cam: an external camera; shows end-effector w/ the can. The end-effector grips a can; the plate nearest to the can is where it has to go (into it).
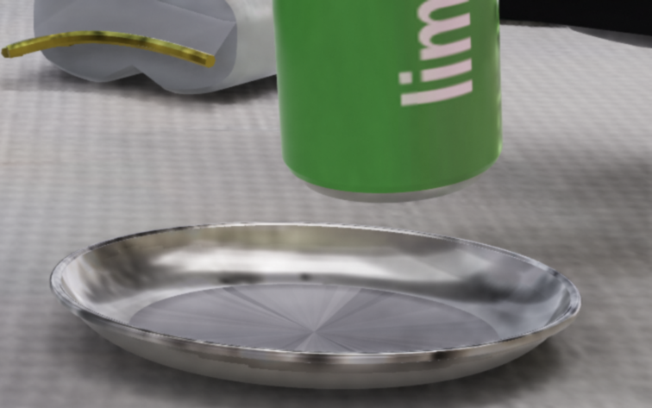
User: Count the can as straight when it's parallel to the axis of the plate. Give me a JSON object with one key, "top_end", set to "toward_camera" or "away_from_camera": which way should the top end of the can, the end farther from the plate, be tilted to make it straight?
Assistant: {"top_end": "away_from_camera"}
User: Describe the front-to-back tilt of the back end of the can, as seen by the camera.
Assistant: Leaning toward the camera
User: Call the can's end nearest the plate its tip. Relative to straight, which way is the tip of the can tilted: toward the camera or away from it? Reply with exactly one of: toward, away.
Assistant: away
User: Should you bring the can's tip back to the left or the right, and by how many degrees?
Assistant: The left, 5°
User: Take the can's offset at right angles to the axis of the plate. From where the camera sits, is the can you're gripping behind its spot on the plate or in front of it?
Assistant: Behind
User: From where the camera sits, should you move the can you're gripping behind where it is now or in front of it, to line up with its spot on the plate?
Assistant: In front
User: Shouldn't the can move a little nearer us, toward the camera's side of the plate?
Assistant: Yes
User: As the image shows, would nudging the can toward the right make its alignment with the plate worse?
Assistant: Yes
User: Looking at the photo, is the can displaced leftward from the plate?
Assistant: No
